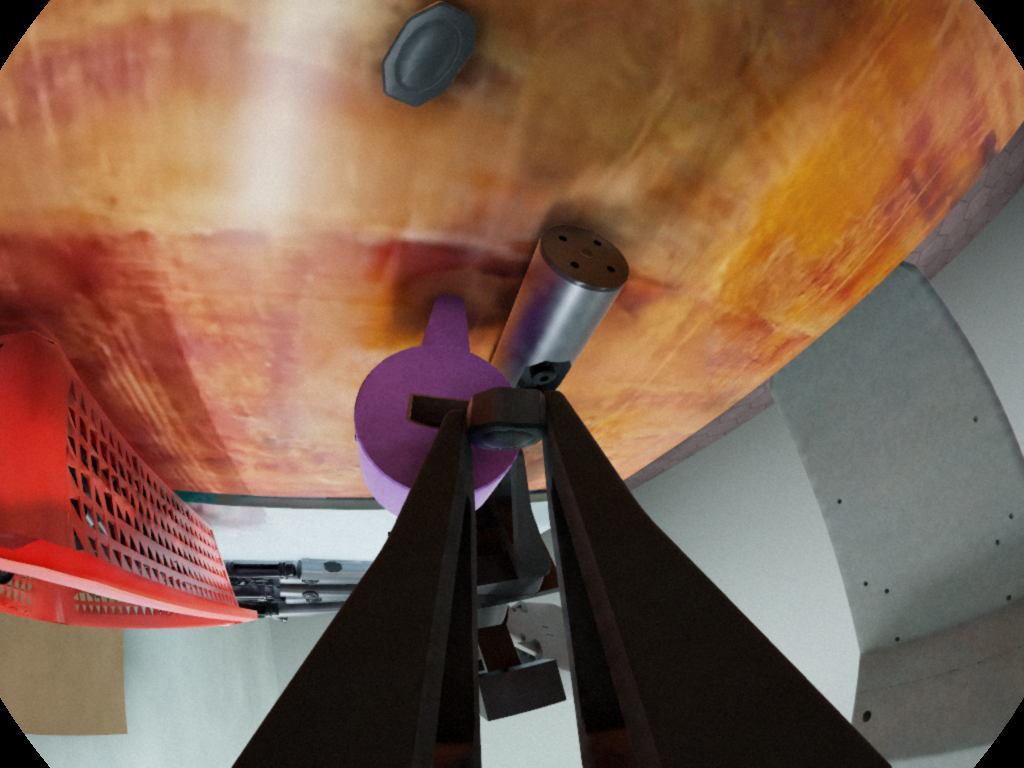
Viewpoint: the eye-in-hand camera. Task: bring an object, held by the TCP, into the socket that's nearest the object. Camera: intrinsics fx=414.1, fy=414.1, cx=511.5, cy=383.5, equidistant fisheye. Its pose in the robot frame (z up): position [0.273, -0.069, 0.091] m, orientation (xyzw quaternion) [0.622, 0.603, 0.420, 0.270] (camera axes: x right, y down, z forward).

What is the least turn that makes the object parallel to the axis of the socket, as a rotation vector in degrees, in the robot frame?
[-3, -13, -7]
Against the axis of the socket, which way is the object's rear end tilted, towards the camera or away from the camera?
Towards
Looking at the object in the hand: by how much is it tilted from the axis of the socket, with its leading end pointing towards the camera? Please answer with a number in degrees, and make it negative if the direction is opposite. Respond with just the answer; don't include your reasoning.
-15
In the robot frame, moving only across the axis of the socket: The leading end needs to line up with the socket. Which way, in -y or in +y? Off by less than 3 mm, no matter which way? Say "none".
-y
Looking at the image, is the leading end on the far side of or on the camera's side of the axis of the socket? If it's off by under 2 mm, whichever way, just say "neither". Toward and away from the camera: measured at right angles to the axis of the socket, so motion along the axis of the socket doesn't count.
Camera's side
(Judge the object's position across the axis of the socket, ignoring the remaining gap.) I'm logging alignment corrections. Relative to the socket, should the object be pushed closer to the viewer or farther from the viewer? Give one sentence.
It should be pushed farther from the viewer.
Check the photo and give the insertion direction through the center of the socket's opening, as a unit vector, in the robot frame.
[0.98, -0.19, 0.00]
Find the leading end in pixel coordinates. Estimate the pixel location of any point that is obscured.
(496, 435)
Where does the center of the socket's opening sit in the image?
(441, 412)
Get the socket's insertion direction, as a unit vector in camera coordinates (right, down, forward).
[-0.27, 0.54, 0.80]
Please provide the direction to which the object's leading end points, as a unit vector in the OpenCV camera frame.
[-0.20, 0.33, 0.92]
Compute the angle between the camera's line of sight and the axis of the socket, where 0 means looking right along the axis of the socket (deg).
30
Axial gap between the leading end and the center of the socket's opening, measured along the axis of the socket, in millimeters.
14.1 mm
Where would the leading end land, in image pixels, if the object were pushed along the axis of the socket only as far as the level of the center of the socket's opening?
(482, 460)
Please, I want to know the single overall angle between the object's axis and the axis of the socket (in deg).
15
